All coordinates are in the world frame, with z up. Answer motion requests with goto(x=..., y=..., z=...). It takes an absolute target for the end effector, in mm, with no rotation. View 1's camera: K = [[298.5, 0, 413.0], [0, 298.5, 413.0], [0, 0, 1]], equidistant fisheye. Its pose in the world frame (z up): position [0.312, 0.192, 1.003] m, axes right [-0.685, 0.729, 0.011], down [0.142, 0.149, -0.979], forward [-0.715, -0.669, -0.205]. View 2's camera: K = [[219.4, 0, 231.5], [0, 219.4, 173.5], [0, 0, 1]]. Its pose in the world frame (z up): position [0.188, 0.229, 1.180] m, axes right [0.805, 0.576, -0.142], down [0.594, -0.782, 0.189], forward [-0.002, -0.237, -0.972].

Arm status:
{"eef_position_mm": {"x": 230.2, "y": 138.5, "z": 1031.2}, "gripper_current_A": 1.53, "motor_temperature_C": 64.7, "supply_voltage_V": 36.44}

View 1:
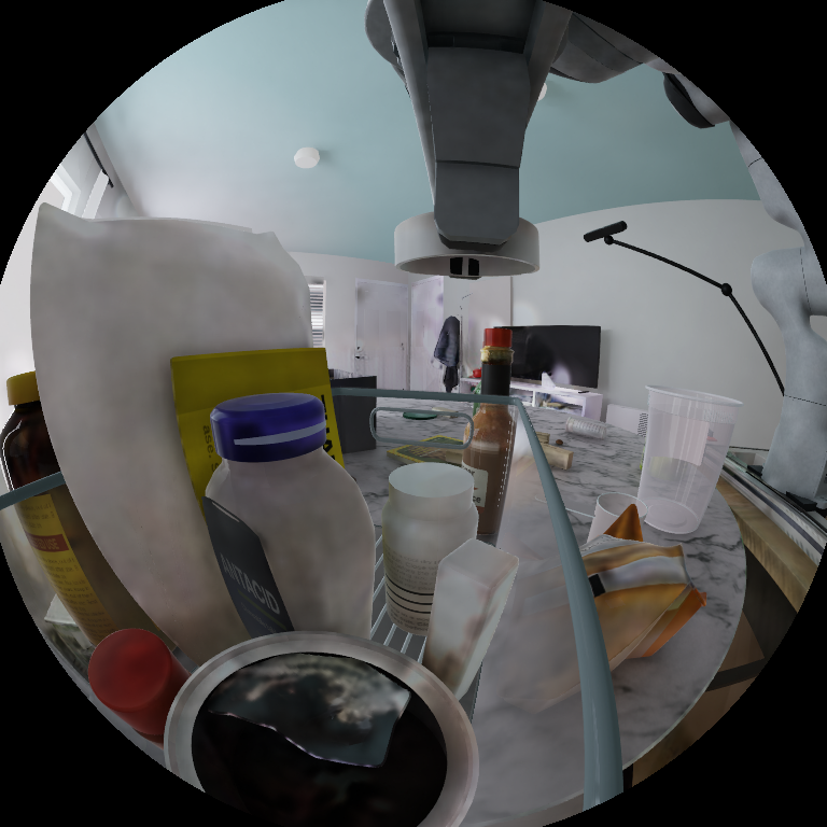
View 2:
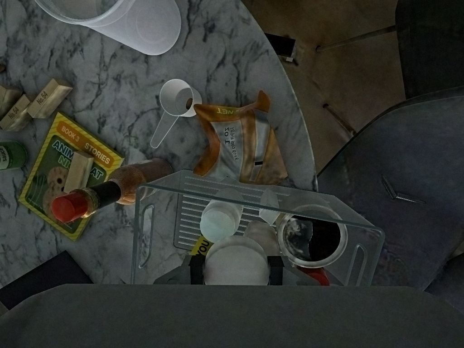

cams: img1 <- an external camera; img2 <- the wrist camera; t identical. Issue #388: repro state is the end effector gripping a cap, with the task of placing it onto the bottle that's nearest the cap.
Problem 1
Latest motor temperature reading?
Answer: 64.7 C
